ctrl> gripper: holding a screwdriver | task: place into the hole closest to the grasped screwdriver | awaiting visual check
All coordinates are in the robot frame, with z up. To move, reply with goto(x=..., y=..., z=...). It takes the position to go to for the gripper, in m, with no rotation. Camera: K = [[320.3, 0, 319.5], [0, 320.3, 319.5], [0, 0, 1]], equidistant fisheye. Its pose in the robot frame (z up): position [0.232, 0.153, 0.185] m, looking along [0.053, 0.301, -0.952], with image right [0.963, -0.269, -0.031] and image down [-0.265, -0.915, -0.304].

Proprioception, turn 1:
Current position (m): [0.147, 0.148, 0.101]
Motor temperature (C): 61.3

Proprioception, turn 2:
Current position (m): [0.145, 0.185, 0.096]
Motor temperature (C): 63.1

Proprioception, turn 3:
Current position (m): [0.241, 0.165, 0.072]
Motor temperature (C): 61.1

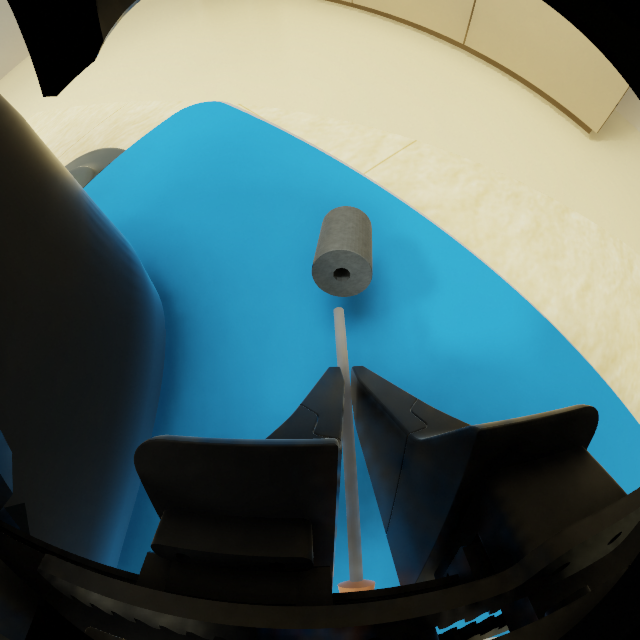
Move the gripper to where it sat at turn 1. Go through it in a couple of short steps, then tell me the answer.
Now at [0.241, 0.165, 0.072]
Move by [-0.094, -0.017, 0.029]
x: 0.241 - 0.094 = 0.147
y: 0.165 - 0.017 = 0.148
z: 0.072 + 0.029 = 0.101
=> goto(x=0.147, y=0.148, z=0.101)
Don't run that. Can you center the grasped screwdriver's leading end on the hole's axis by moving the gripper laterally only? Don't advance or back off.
goto(x=0.242, y=0.167, z=0.076)
